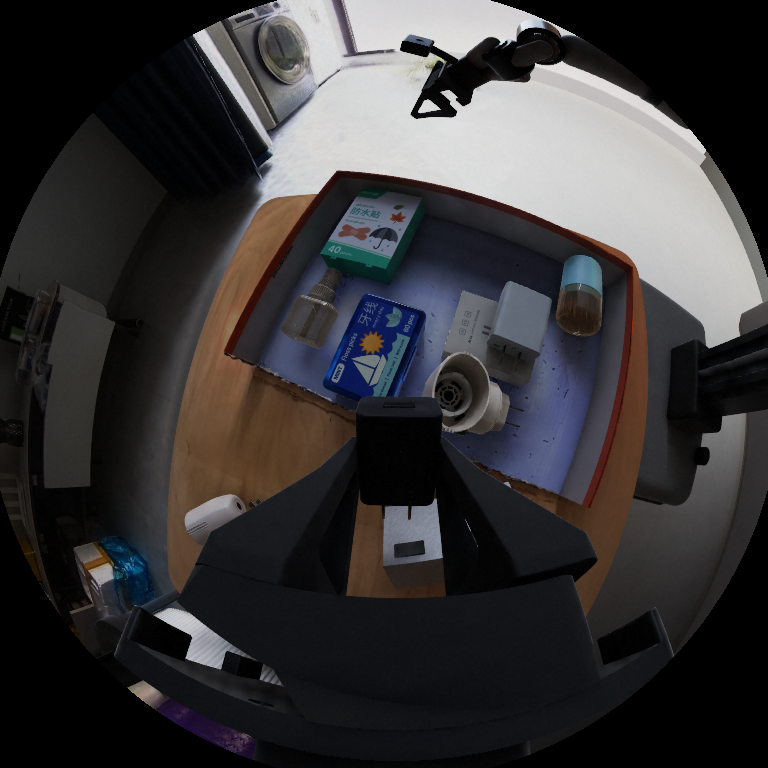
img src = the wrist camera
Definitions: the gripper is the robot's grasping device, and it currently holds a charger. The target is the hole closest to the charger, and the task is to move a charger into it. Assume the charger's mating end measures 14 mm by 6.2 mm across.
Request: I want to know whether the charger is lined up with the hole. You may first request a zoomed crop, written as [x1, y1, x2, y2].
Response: [320, 370, 510, 560]
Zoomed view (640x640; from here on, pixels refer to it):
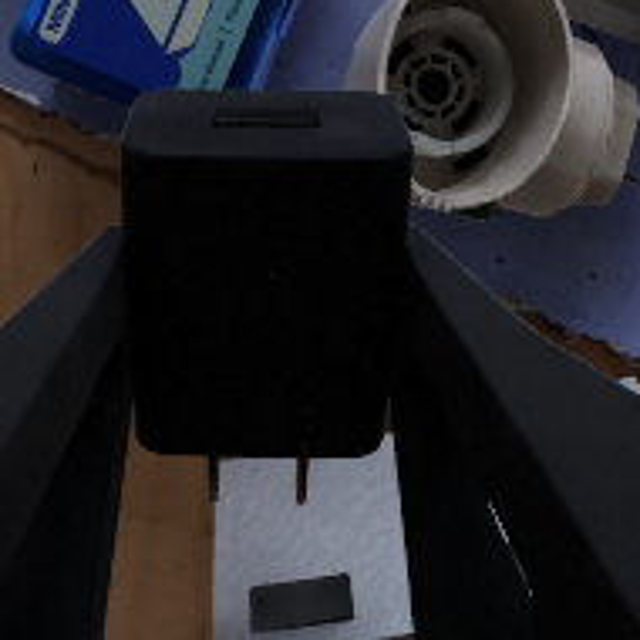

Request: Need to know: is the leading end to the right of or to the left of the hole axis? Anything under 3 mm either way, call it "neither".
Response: neither

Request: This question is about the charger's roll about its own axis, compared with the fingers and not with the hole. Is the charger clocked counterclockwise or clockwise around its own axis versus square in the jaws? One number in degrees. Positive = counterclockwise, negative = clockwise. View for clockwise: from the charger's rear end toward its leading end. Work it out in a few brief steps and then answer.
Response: Across its leading end, its midline runs from (209, 489) to (305, 491)
Square in the fingers, that would run from (209, 490) to (305, 491)
So it's rolled about 1° clockwise
So: -1

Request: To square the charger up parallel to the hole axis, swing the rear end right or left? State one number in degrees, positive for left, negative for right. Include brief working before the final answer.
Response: Leading end at (257, 491)
50 mm back along its center line: (265, 191)
If it were straight, that would be at (168, 224)
The difference has a component of 103.1 px right
At about 8.57 px/mm, that's 103.1 / 8.57 = 12.0 mm
Its rear end leans asin(12.0 / 50) = 14° that way, so its leading end points left
So: 14

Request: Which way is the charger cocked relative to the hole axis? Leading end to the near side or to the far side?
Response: Near side
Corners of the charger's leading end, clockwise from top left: (210, 475), (304, 477), (305, 506), (208, 504)
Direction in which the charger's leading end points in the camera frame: [0.00, 0.95, 0.31]
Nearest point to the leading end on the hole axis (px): (259, 482)
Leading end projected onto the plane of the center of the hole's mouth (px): (299, 611)
